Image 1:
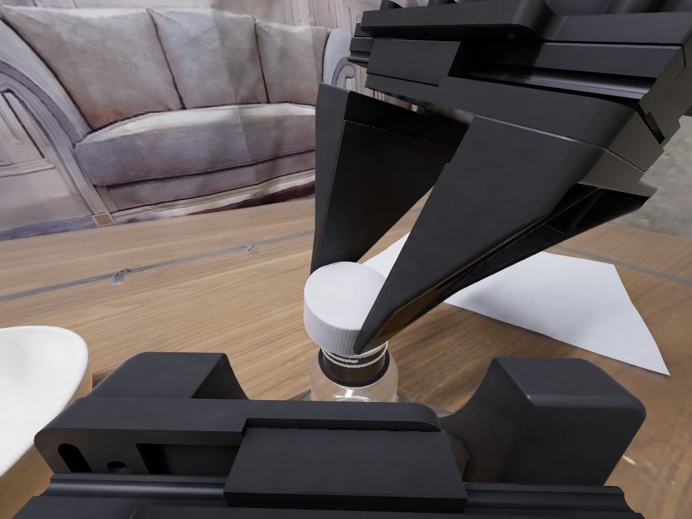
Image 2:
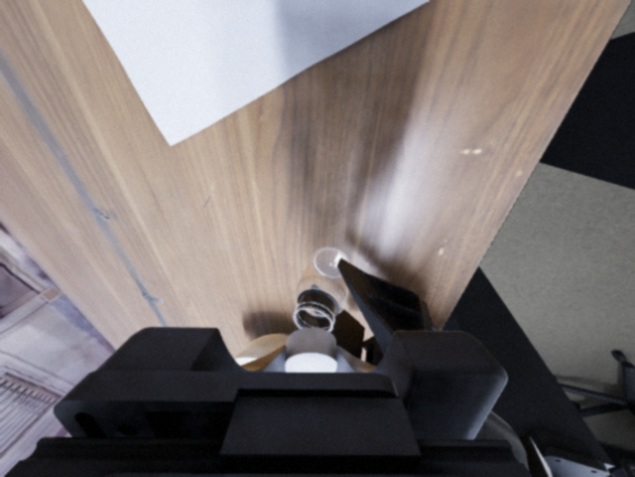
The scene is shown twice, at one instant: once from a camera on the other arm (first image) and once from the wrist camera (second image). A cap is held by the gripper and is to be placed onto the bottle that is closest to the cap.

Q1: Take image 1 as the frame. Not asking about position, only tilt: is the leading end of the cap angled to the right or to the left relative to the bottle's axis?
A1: Left
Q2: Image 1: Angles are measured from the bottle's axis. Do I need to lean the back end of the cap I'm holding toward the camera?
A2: No.
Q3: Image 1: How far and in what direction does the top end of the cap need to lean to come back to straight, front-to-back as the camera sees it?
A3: 13.1° away from the camera
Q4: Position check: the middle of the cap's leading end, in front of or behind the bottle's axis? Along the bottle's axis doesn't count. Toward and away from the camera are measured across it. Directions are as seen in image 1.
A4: In front
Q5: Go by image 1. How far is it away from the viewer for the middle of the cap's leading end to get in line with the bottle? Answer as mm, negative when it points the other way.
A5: +6.3
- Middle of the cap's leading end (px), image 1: (345, 319)
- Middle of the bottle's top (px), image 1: (354, 329)
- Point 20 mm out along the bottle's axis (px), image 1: (354, 294)
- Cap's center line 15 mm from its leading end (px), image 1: (349, 297)
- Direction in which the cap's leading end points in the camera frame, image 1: [-0.11, 0.77, 0.63]
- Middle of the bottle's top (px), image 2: (312, 322)
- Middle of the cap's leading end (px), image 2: (312, 341)
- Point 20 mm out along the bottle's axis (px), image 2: (304, 347)
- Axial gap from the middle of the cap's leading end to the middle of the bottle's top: 11.0 mm
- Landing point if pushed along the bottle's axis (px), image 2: (316, 329)
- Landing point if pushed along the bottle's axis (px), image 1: (345, 338)
